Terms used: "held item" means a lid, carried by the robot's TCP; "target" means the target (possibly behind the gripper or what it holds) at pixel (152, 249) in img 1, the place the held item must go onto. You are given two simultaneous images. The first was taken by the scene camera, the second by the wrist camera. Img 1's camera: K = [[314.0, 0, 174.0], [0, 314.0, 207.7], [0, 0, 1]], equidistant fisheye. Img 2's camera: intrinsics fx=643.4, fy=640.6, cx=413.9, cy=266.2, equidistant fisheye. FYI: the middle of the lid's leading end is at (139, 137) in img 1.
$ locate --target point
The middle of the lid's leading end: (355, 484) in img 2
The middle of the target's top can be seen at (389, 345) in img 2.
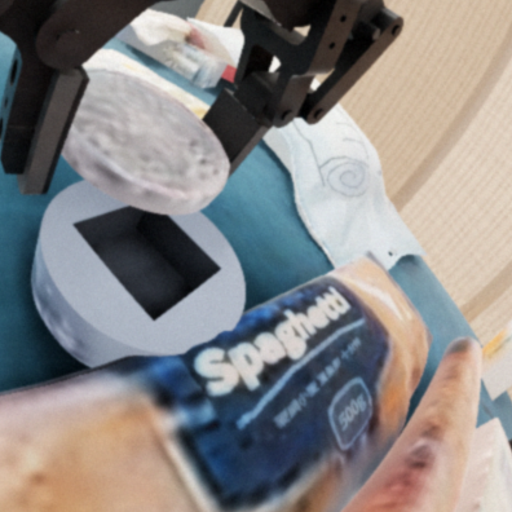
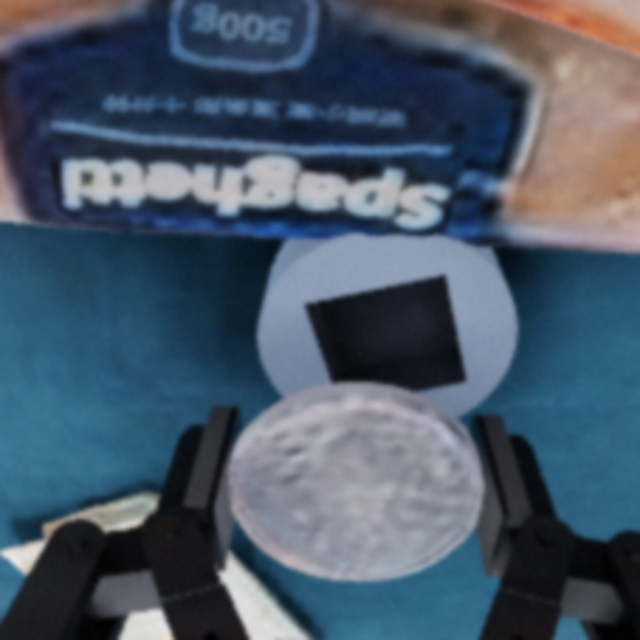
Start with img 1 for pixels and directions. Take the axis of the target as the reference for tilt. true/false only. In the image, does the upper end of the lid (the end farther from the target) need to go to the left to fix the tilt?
true
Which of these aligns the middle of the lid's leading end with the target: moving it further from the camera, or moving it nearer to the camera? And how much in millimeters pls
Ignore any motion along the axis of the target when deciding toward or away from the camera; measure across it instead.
Nearer, 29 mm
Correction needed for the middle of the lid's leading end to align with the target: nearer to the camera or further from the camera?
Nearer
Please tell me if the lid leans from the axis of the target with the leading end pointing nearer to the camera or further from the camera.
Further
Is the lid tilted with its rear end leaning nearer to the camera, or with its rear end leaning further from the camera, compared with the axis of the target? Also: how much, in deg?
Nearer, 5°
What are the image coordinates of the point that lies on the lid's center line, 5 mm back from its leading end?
(147, 126)
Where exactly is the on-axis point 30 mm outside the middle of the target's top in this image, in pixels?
(210, 158)
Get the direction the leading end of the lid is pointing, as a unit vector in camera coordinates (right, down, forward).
[-0.52, 0.61, 0.60]
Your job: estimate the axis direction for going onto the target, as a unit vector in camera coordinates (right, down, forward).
[-0.44, 0.71, 0.55]
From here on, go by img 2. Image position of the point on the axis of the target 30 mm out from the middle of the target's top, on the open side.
(398, 441)
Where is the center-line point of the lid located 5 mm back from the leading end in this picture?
(355, 498)
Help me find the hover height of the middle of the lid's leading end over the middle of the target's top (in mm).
13 mm
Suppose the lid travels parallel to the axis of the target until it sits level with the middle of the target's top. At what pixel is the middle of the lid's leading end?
(354, 446)
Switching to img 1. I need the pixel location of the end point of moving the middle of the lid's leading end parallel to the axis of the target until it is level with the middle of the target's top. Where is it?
(124, 169)
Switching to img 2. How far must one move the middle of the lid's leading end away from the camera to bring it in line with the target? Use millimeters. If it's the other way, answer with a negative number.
-33
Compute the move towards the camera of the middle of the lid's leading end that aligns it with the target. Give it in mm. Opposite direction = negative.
33
